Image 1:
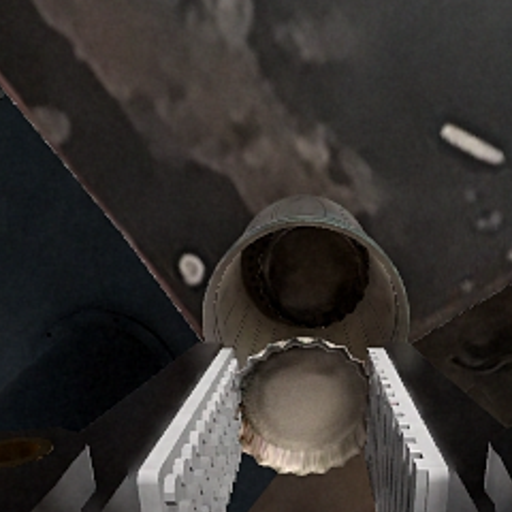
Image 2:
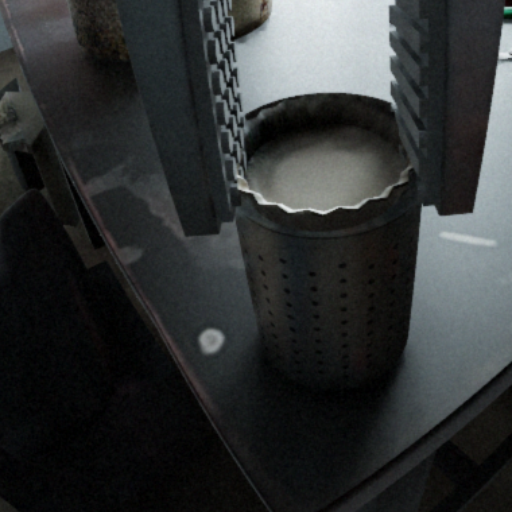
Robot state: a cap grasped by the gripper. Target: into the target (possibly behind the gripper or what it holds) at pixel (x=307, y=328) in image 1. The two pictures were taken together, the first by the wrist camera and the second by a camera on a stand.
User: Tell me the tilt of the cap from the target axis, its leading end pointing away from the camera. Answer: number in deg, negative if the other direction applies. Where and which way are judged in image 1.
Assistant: -5

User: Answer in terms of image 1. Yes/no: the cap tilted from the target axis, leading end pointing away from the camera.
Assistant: No

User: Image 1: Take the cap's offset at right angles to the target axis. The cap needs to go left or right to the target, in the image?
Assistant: Right

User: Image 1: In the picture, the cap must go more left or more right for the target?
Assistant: More right

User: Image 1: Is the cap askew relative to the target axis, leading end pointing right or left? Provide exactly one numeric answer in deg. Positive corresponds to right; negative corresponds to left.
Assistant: 1

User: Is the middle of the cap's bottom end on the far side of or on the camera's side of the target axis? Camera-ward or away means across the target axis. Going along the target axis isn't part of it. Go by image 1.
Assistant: Far side
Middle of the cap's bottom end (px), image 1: (303, 396)
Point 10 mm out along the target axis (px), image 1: (307, 347)
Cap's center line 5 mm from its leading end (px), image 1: (303, 410)
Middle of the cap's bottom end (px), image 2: (324, 175)
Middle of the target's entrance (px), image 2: (324, 139)
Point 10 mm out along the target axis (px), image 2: (322, 88)
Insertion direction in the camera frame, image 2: [0.02, 0.81, 0.59]
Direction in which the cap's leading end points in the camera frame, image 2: [0.03, 0.75, 0.66]
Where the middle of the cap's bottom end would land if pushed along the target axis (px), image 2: (324, 183)
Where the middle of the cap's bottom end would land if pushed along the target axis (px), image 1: (303, 394)
